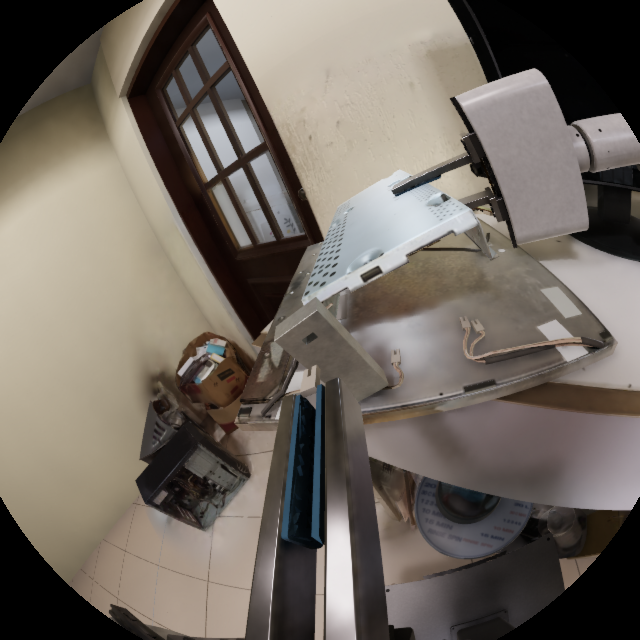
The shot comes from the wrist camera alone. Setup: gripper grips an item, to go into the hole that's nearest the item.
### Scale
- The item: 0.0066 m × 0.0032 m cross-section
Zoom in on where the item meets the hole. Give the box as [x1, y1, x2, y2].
[230, 300, 370, 440]
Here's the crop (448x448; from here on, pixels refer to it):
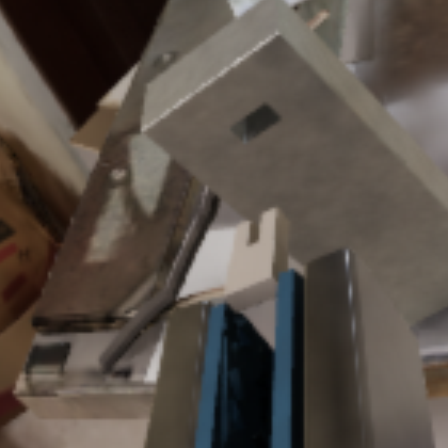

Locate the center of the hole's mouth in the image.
(255, 123)

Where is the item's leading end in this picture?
(262, 224)

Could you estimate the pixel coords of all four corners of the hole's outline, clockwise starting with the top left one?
(228, 128), (265, 102), (282, 118), (245, 143)

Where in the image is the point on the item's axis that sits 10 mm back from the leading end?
(256, 277)

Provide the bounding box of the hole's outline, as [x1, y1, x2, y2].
[228, 102, 282, 143]

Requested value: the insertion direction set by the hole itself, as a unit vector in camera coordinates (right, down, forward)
[-0.06, -0.54, 0.84]

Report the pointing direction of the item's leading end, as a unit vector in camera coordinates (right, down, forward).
[0.05, -0.44, 0.90]

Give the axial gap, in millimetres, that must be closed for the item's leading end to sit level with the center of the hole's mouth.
28 mm

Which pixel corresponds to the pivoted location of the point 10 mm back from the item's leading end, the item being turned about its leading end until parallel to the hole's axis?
(266, 284)

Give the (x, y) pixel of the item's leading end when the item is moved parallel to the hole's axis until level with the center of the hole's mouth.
(255, 95)

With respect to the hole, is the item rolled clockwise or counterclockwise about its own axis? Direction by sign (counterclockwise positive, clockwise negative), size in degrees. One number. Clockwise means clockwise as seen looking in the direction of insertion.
-7

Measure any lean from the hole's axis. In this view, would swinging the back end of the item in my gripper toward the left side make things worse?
Yes

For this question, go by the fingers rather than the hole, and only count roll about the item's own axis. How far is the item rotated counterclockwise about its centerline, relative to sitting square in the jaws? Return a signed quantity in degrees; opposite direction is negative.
3

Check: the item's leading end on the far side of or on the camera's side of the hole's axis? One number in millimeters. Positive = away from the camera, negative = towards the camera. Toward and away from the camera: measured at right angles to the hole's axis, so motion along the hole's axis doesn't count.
-5

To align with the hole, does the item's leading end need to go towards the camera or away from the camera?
Away

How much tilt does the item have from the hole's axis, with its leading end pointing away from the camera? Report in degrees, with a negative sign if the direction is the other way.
7

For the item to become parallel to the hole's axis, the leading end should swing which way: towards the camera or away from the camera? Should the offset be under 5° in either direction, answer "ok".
Towards
